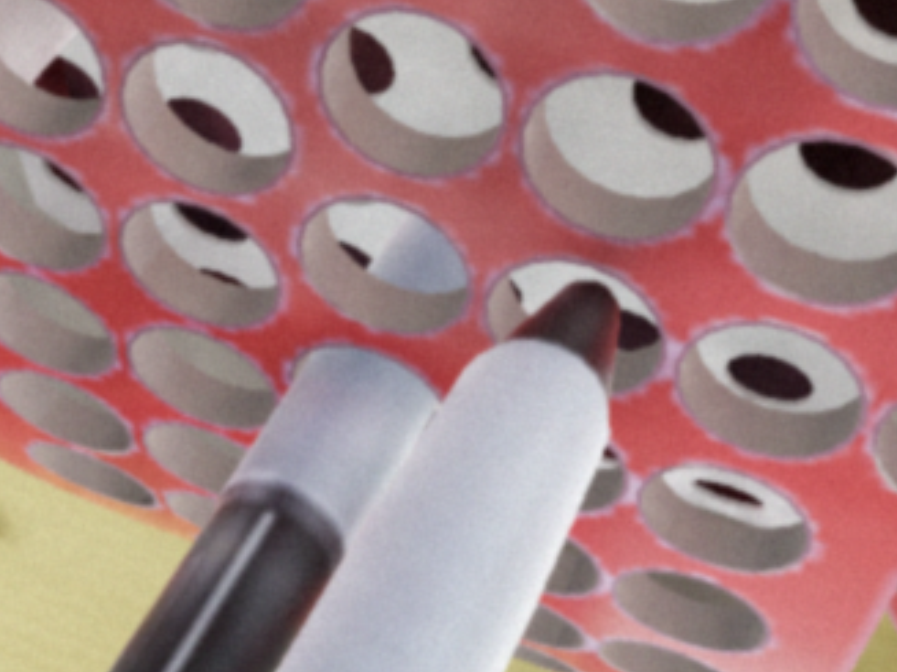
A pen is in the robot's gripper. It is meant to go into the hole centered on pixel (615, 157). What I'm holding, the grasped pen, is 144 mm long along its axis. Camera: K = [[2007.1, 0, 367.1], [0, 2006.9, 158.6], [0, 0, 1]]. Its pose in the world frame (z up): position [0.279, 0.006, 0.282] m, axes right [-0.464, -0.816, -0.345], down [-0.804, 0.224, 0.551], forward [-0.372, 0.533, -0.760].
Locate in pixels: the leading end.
(595, 294)

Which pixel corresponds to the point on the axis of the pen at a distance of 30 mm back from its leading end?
(440, 583)

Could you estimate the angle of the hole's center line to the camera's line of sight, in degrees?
37 degrees

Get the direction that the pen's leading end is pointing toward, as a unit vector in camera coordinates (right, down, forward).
[0.38, -0.50, 0.78]

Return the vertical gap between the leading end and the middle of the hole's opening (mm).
2.2 mm

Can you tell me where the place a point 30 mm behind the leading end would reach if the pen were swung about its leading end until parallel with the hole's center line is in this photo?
(460, 610)

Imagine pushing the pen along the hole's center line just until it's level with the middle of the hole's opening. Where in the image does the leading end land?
(603, 275)

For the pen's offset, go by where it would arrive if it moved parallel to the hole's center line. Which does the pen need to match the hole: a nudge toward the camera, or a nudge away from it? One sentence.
It needs a nudge toward the camera.

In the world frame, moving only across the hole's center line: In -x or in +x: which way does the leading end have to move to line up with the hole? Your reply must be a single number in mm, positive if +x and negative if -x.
8.8

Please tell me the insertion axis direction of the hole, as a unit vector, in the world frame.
[0.00, 0.00, -1.00]

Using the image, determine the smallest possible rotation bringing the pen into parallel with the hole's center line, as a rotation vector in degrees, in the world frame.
[1, -4, 0]

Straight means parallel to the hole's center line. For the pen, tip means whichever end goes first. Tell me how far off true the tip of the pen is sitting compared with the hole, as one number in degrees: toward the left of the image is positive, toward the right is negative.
-3°

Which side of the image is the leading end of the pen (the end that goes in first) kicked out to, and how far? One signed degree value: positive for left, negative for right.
-3°

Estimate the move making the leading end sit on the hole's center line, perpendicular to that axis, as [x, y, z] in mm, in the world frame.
[8.8, -5.1, 0.0]

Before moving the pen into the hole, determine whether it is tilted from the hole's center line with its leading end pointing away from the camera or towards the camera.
Away

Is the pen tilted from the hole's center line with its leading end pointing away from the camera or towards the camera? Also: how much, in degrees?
Away, 2 degrees
